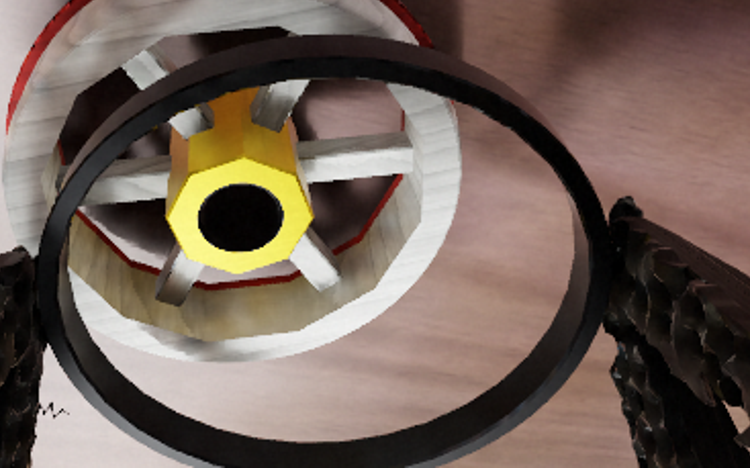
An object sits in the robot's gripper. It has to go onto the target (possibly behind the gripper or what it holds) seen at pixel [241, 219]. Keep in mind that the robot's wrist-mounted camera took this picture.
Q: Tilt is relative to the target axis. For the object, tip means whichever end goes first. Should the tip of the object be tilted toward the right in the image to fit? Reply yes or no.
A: no
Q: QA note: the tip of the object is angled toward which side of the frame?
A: Right
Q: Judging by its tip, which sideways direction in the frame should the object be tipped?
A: Left
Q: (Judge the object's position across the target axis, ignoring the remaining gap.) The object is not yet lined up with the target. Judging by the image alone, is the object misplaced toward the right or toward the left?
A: Toward the right
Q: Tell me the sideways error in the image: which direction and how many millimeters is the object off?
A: Right, 10 mm
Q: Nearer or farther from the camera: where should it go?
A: nearer
